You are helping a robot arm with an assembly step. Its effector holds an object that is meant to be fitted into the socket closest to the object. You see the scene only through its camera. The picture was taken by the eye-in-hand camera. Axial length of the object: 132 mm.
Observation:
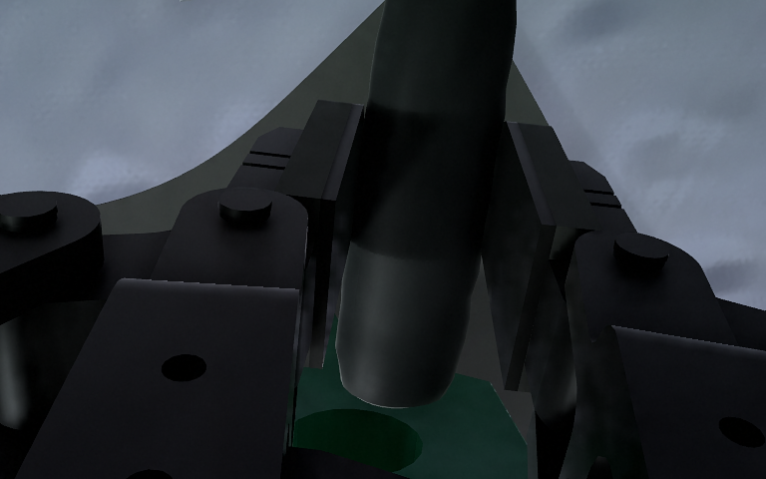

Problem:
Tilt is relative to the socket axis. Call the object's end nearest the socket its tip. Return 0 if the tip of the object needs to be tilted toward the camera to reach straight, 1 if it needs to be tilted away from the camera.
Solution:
0

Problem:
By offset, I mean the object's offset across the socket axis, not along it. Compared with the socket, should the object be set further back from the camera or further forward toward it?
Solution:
Further back

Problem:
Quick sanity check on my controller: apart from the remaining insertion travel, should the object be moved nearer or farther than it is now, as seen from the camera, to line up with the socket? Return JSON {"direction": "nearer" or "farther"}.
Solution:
{"direction": "farther"}

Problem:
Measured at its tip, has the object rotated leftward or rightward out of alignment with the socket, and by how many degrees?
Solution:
Leftward, 2.8°

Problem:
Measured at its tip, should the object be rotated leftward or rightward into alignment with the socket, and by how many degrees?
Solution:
Rightward, 2.8°

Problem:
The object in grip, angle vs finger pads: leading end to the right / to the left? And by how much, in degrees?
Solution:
left, 1.8°
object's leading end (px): (390, 396)
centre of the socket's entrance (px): (353, 440)
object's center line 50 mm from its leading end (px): (436, 130)
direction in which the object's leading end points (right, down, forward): [-0.13, 0.89, 0.43]
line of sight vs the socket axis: 54.3°
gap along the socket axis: 10.7 mm
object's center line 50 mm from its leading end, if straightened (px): (420, 120)
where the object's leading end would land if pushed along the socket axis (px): (384, 446)
